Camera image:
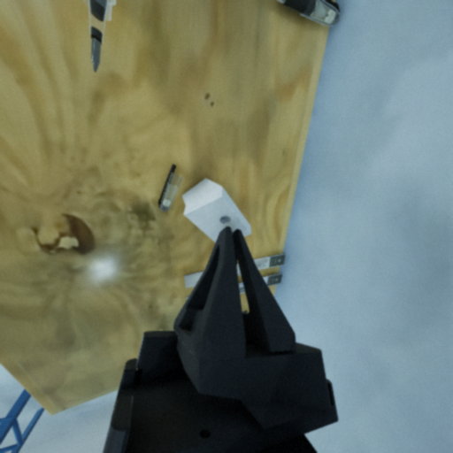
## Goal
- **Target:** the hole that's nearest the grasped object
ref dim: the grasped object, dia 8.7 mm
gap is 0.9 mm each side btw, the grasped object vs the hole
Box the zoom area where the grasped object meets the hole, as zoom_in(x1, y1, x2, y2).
zoom_in(180, 160, 280, 260)
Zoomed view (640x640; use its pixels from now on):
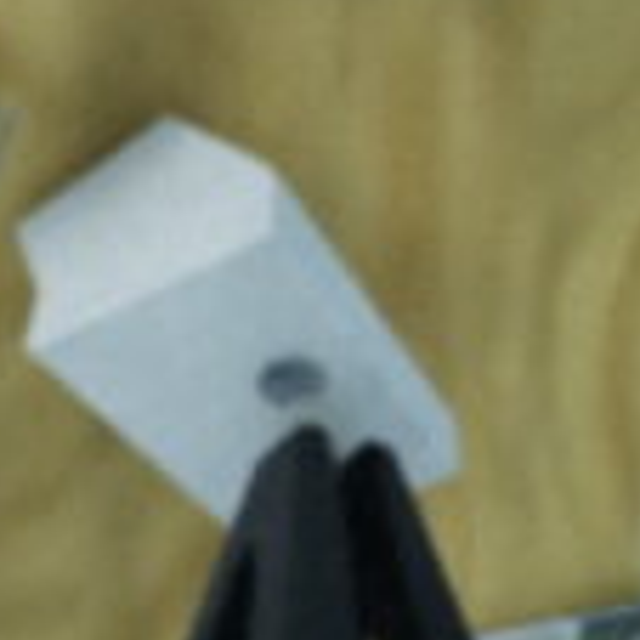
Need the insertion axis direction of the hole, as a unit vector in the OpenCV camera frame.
[0.00, -0.75, 0.66]
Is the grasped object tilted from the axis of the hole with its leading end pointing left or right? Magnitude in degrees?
Unclear from this view: probably between 32° left and 2° left. I'd look again from closer, or from another side.
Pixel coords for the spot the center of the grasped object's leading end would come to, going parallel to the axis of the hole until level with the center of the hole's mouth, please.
[308, 383]
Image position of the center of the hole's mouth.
[293, 384]
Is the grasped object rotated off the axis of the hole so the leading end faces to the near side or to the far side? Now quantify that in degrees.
Can't tell exactly from this view: probably between 1° to the near side and 29° to the far side. I'd look again from closer, or from another side.
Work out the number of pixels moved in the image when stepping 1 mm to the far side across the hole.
4.8
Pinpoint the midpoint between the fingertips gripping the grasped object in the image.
[324, 449]
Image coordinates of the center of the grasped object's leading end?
[309, 422]
